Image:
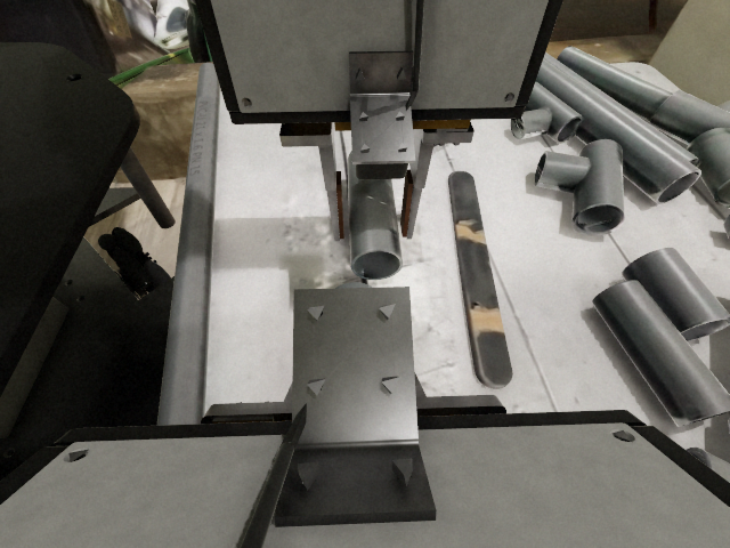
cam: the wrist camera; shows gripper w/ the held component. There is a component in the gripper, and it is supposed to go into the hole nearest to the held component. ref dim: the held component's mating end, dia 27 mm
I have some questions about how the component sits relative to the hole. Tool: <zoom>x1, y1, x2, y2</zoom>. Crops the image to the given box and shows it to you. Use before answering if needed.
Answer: <zoom>260, 170, 440, 350</zoom>
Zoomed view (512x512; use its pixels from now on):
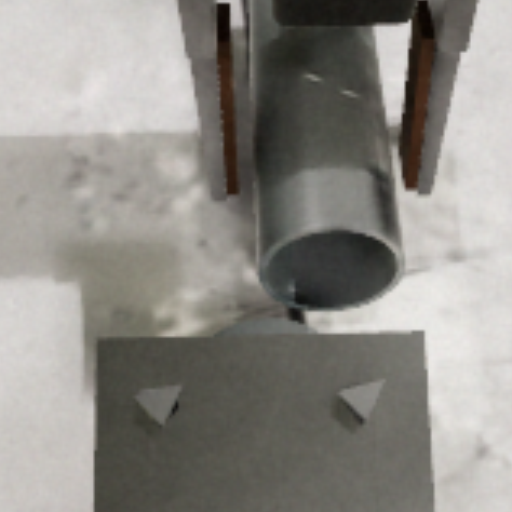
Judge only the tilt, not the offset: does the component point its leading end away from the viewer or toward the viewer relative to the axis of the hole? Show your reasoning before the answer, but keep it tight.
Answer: Leading end at (268, 359)
10 mm back along its center line: (268, 401)
If it were straight, that would be at (269, 403)
The difference has a component of 2.2 px toward the viewer
At about 2.43 px/mm, that's 2.2 / 2.43 = 0.9 mm
Its rear end leans asin(0.9 / 10) = 5° that way, so its leading end points away from the viewer
=> Away
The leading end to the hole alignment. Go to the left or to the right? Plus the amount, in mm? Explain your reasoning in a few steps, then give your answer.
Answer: Leading end at (268, 359), hole at (331, 269)
Gap along the axis ≈ 27.7 mm
Pushed straight in, it lands at (264, 247)
Its miss has a component of 65.9 px to the left
Scale that way ≈ 4.58 px/mm
Offset = 65.9 / 4.58 = 14.4 mm
=> Right, 14.4 mm
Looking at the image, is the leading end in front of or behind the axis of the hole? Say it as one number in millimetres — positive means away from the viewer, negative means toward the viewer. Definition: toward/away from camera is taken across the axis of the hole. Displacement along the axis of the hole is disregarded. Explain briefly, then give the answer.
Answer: Leading end at (268, 359), hole at (331, 269)
Gap along the axis ≈ 27.7 mm
Pushed straight in, it lands at (264, 247)
Its miss has a component of 25.7 px toward the viewer
Scale that way ≈ 2.68 px/mm
Offset = 25.7 / 2.68 = 9.6 mm
=> -9.6
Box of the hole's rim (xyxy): [266, 229, 397, 305]
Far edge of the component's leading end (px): (272, 396)
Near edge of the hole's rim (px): (330, 229)
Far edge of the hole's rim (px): (331, 305)
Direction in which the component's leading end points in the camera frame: [-0.03, -0.78, 0.63]
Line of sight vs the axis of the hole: 55 degrees
